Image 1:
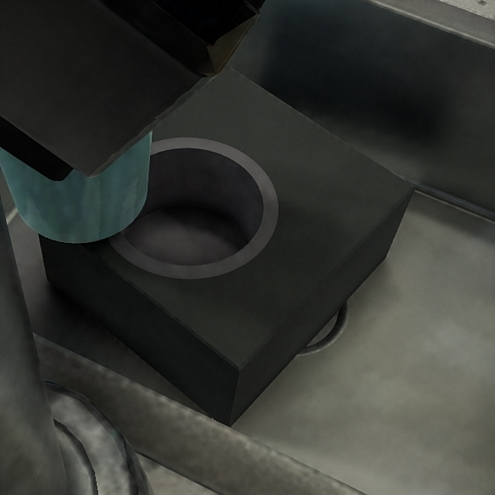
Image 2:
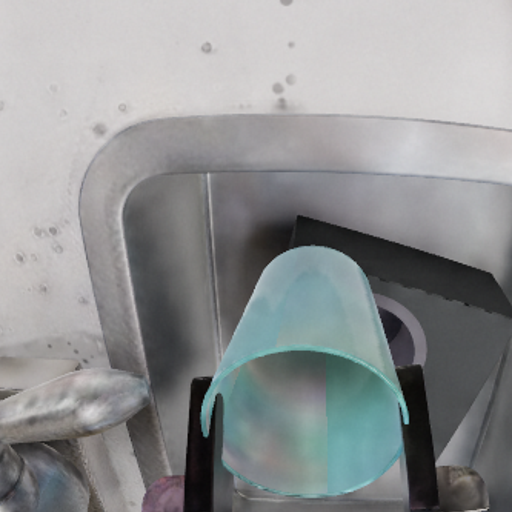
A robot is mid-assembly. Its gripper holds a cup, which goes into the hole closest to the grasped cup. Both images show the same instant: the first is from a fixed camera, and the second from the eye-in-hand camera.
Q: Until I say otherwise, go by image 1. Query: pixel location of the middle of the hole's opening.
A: x=189, y=203

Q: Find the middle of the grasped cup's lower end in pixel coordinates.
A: x=82, y=192

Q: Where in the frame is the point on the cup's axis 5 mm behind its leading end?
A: x=80, y=181

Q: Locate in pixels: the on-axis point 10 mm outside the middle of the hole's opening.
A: x=190, y=182

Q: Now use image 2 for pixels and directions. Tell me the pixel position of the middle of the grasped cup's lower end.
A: x=313, y=297

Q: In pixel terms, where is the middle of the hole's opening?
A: x=354, y=355

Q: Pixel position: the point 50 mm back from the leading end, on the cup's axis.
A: x=309, y=388

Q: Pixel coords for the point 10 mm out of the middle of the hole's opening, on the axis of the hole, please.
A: x=355, y=371

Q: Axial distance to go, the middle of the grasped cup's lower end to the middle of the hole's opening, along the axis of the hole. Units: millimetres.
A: 5.6 mm

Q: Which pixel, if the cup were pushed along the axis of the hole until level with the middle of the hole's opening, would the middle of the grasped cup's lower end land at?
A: x=314, y=289

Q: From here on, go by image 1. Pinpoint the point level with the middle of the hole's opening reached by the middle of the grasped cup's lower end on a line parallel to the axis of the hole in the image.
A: x=83, y=204

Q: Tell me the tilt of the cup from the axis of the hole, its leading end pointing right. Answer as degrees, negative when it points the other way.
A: 1.3

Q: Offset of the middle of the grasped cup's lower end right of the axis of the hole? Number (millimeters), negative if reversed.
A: -31.8

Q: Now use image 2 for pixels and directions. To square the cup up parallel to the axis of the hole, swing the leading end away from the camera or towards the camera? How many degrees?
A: towards, 1.3°

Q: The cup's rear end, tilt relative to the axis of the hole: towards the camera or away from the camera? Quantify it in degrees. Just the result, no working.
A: towards, 1.3°

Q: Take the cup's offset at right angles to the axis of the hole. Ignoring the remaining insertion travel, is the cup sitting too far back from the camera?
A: No.
